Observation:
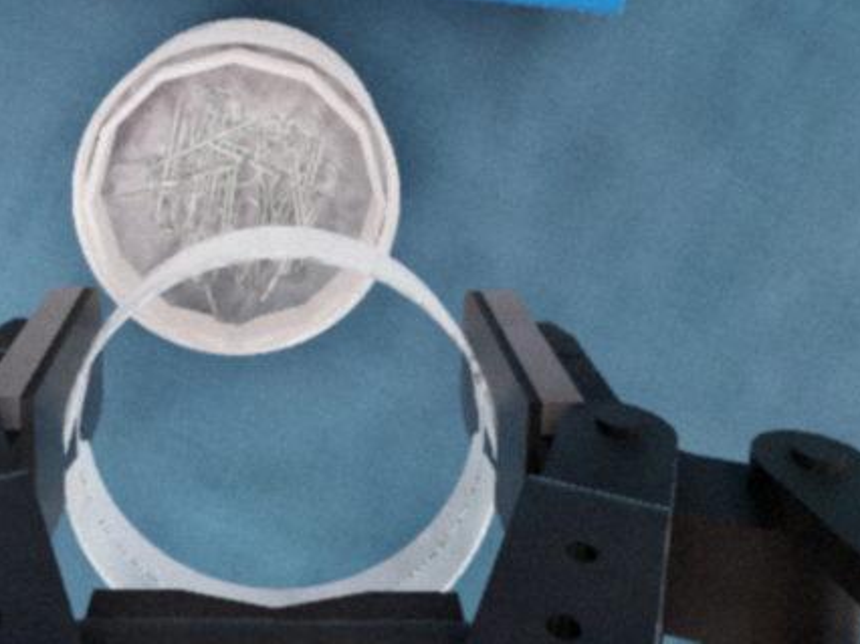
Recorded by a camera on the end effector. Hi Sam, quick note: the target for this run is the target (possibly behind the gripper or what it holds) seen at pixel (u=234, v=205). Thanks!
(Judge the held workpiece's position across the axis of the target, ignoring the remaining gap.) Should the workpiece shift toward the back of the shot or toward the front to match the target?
Toward the front

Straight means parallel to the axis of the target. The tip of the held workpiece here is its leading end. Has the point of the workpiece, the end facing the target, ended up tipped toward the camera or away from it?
Toward the camera

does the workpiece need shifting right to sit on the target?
no

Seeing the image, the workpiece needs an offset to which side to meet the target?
The left
